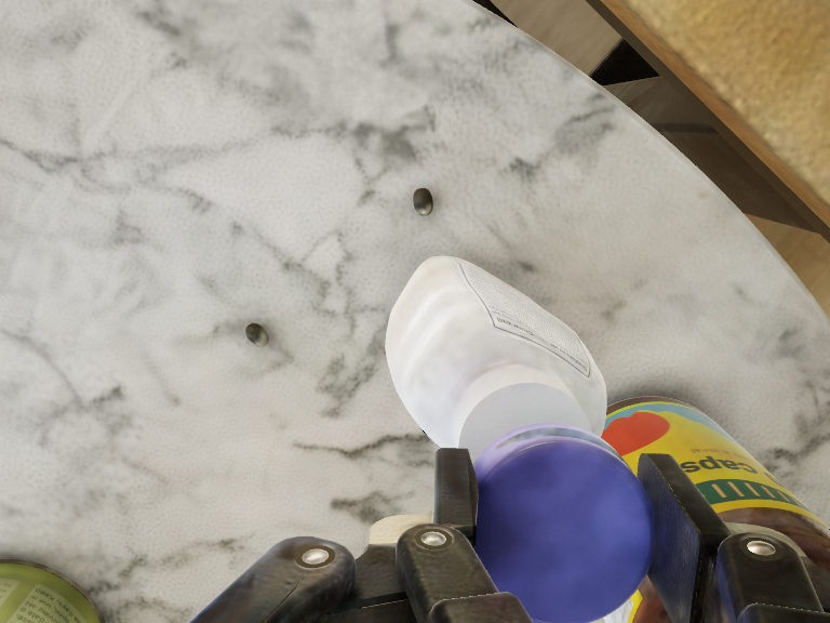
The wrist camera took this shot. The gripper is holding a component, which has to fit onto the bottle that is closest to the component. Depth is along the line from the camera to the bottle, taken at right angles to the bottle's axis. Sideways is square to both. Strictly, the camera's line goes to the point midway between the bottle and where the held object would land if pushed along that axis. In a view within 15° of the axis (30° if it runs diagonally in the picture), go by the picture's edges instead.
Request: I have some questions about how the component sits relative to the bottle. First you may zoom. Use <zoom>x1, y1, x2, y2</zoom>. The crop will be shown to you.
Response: <zoom>370, 223, 770, 623</zoom>
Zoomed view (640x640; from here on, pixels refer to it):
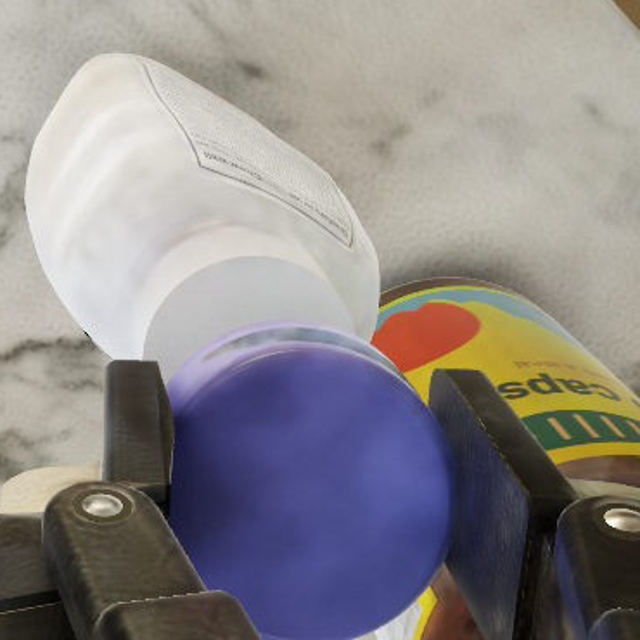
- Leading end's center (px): [287, 460]
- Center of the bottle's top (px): [250, 359]
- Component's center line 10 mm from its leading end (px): [299, 489]
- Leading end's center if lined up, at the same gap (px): [289, 453]
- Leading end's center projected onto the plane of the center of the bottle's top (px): [248, 365]
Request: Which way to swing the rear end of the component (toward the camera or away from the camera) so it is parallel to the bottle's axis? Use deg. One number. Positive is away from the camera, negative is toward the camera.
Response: +7
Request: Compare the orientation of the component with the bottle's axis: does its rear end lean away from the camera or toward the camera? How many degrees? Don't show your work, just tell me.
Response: 7° toward
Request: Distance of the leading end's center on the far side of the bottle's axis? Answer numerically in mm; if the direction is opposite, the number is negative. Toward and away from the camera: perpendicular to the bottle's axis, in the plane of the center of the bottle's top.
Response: +0.8
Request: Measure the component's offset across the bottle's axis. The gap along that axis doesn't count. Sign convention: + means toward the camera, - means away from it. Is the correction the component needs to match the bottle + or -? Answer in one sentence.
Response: The correction is +.
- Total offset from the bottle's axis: 1.0 mm
